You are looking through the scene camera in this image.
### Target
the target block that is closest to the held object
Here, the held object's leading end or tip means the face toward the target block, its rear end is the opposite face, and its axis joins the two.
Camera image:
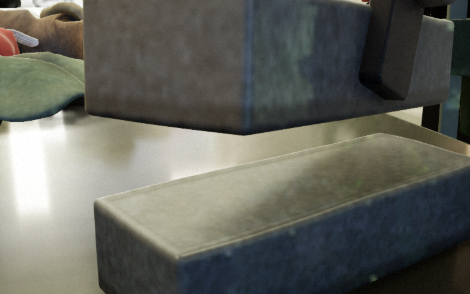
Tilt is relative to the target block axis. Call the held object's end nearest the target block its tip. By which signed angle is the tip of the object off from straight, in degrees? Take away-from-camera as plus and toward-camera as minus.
-6°
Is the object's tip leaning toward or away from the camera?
It's leaning toward the camera.
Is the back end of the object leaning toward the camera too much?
No
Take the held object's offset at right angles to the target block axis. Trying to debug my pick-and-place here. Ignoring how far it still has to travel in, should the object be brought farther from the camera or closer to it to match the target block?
Farther
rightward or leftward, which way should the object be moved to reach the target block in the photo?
rightward
